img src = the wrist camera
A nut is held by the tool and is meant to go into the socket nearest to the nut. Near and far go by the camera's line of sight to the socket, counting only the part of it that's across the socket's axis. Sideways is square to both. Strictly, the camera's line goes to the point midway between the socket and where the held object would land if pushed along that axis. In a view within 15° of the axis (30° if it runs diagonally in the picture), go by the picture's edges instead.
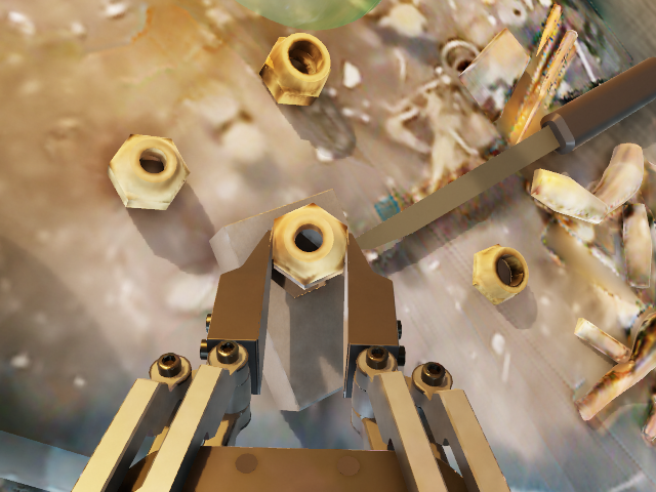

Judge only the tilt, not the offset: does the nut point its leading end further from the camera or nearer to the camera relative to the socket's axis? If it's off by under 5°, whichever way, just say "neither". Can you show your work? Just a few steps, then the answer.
Leading end at x=308, y=249
10 mm back along its center line: x=308, y=243
If it were straight, that would be at x=319, y=243
The difference has a component of 8.6 px nearer to the camera
At about 2.78 px/mm, that's 8.6 / 2.78 = 3.1 mm
Its tail end leans asin(3.1 / 10) = 18° that way, so its leading end points further from the camera
=> further

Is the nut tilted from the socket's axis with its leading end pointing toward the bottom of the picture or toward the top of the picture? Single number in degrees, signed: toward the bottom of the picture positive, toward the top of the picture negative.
10

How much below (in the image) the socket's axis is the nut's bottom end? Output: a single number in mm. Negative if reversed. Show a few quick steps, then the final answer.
Leading end at x=308, y=249, socket at x=298, y=257
Gap along the axis ≈ 11.1 mm
Pushed straight in, it lands at x=297, y=256
Its miss has a component of 1.4 px toward the top of the picture
Scale that way ≈ 2.8 px/mm
Offset = 1.4 / 2.8 = 0.5 mm
=> -0.5

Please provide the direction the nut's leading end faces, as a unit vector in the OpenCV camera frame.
[-0.03, 0.21, 0.98]

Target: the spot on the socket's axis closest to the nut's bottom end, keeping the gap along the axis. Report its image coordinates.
x=309, y=250
